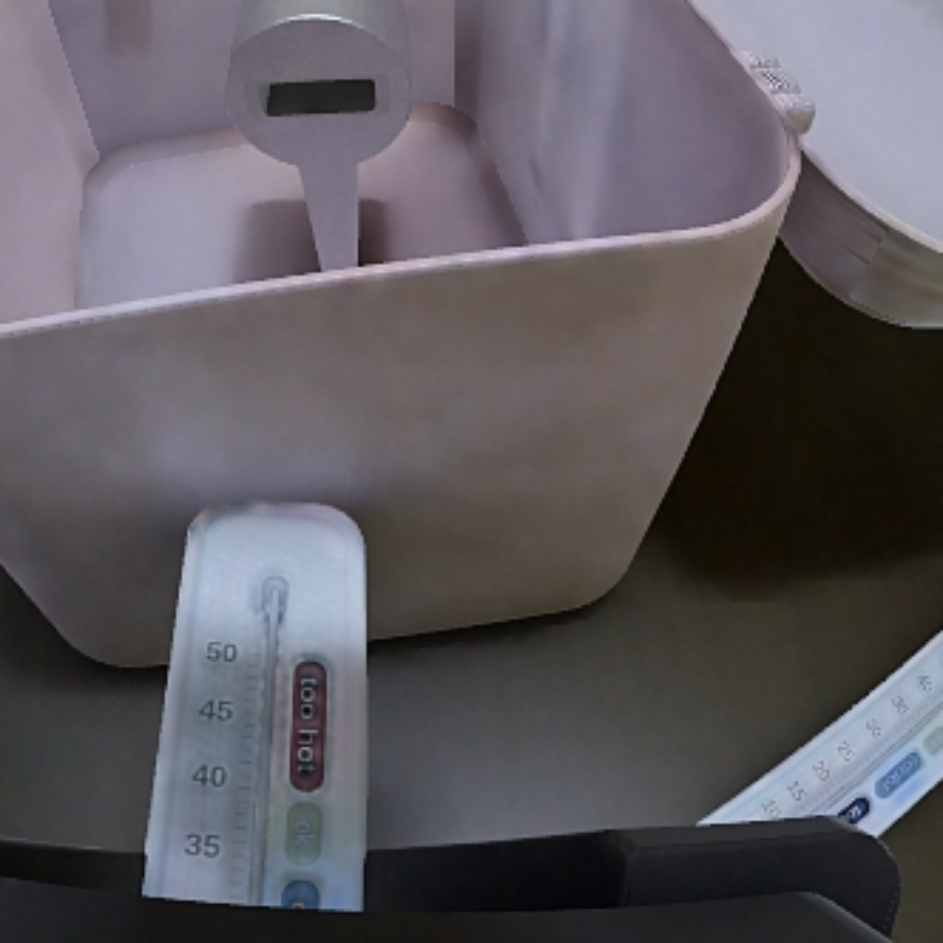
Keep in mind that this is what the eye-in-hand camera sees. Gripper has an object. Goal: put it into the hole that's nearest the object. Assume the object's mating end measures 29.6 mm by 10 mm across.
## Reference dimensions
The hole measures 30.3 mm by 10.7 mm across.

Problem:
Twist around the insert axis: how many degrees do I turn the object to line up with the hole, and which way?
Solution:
10°, counterclockwise
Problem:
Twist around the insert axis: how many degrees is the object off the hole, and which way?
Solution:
10°, clockwise
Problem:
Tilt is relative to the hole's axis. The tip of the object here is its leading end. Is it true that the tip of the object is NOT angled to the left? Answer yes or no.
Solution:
no
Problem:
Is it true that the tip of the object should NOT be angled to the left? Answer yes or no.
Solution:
yes
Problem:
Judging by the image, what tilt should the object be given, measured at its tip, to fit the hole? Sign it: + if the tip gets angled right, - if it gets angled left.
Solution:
2°
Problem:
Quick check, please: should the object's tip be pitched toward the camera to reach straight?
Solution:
Yes
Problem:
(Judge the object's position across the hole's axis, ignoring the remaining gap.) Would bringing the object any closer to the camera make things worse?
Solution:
No
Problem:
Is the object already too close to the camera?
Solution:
No
